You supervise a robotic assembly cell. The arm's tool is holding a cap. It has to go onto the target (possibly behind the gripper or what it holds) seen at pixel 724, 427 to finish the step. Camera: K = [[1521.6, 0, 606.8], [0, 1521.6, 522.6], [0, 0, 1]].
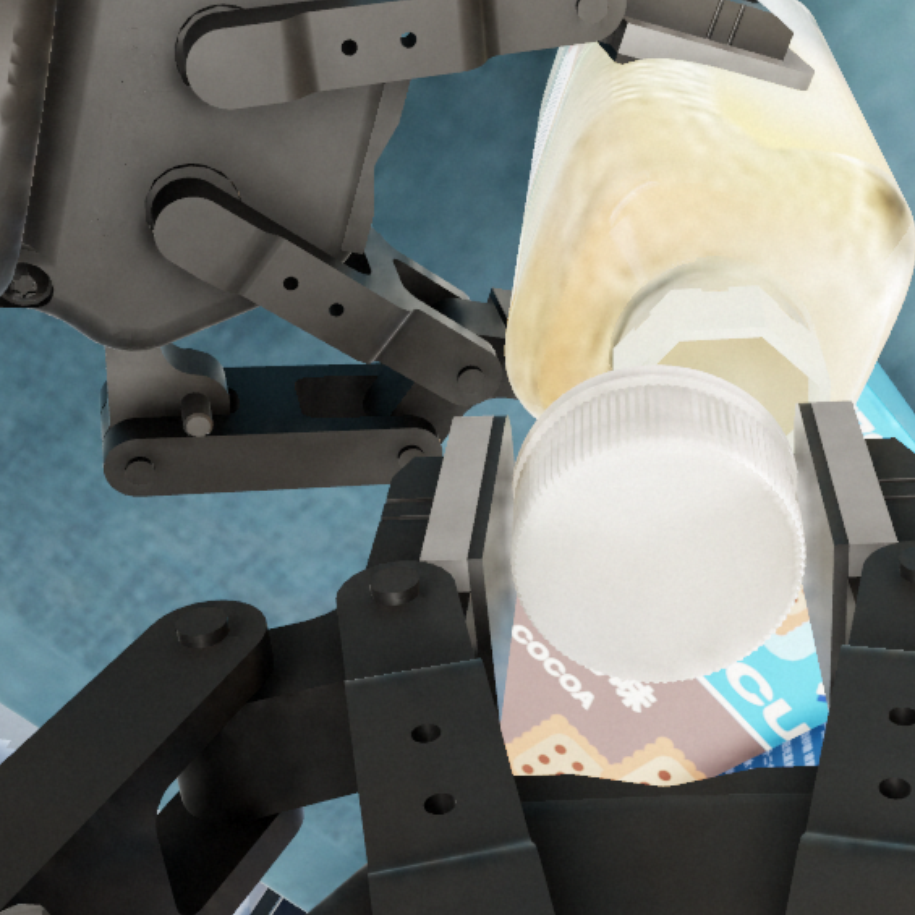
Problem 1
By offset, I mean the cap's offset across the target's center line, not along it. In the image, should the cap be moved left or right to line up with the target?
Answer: Right
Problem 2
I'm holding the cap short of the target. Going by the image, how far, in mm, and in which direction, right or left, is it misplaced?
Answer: 10 mm, left
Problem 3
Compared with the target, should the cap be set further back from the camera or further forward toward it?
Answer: Further forward
